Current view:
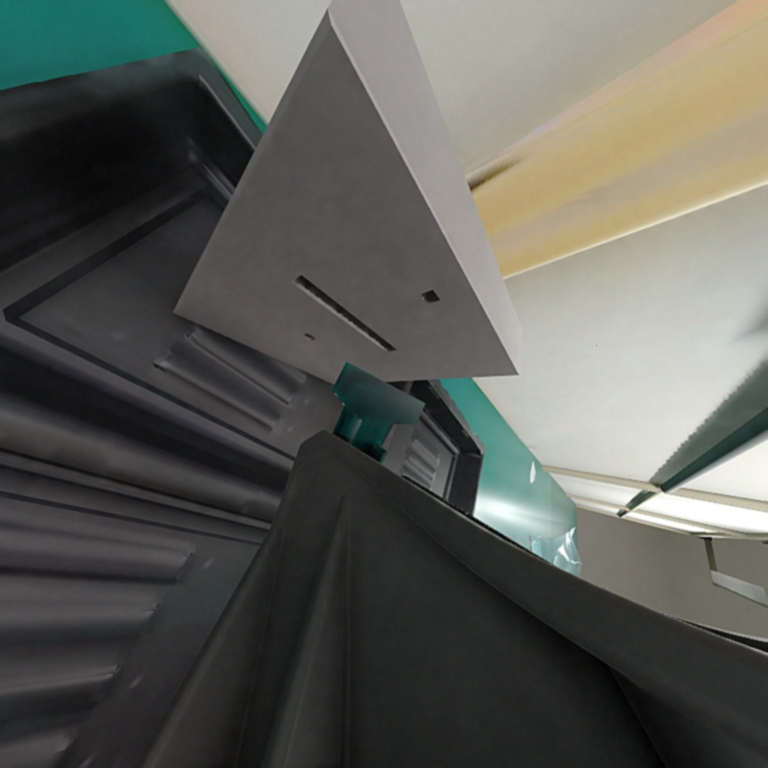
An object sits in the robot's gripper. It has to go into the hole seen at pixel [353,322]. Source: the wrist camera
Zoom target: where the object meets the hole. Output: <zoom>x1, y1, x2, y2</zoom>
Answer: <zoom>220, 210, 490, 480</zoom>
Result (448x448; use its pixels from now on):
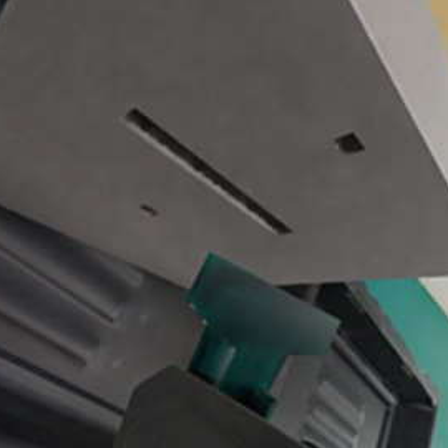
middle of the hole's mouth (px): [221, 186]
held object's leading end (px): [285, 288]
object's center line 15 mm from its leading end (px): [260, 341]
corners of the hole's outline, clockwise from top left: [117, 119], [135, 107], [294, 232], [276, 235]
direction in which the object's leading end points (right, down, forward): [0.44, -0.90, -0.01]
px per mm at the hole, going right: 4.0
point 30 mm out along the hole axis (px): [189, 298]
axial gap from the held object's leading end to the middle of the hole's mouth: 20 mm
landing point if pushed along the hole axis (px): [300, 219]
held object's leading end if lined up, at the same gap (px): [200, 259]
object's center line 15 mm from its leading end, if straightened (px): [273, 346]
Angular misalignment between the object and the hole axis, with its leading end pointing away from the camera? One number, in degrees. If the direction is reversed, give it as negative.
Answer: -18
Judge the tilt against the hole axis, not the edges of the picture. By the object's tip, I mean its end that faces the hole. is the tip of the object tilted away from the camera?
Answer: no
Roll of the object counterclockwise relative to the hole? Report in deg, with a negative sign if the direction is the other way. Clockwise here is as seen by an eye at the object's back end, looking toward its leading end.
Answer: 6
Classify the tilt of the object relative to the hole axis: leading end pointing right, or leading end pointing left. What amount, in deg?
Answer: 12° right
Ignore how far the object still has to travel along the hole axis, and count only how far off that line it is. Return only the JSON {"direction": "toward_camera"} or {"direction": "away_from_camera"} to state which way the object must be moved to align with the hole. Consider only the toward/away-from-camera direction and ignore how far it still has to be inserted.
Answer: {"direction": "toward_camera"}
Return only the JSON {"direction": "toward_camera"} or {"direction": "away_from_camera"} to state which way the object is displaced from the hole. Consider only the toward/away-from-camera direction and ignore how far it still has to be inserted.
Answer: {"direction": "away_from_camera"}
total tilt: 22°
